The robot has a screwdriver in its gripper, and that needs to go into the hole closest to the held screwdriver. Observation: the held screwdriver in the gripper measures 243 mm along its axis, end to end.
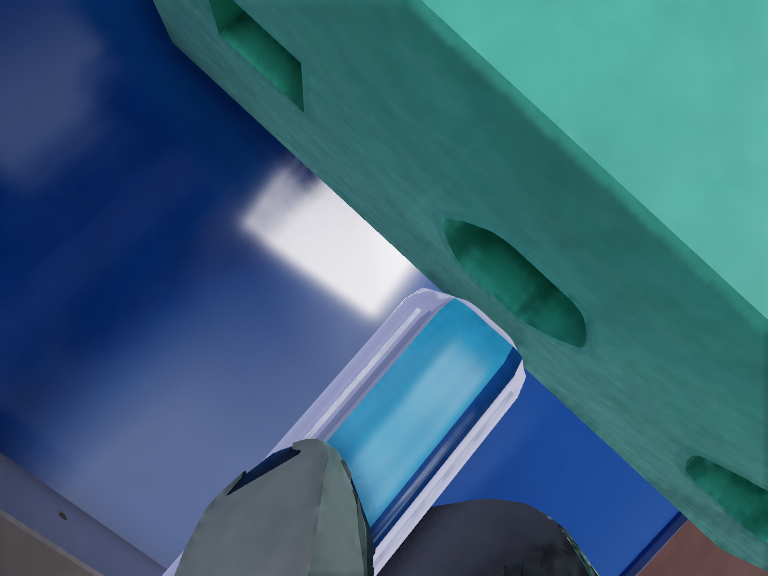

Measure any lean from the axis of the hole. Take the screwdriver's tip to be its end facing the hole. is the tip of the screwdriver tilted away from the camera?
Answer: yes
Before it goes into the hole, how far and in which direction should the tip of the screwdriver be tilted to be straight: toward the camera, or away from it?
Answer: 4° toward the camera
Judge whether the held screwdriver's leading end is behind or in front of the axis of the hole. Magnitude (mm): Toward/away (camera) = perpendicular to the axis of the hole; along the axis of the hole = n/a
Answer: 4 mm behind
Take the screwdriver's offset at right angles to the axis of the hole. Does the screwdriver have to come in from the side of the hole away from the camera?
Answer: Yes
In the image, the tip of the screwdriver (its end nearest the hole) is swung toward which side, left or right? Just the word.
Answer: left
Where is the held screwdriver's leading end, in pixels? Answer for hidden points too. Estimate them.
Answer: (480, 324)
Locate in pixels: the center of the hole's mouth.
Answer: (511, 283)
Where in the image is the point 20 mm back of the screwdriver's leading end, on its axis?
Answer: (398, 422)
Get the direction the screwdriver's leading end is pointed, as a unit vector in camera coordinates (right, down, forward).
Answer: [0.65, -0.73, 0.22]
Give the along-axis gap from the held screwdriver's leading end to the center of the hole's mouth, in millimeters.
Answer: 7
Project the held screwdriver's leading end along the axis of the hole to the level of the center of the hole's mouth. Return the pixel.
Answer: (509, 291)
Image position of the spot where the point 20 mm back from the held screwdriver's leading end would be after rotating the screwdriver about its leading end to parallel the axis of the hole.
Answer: (394, 420)
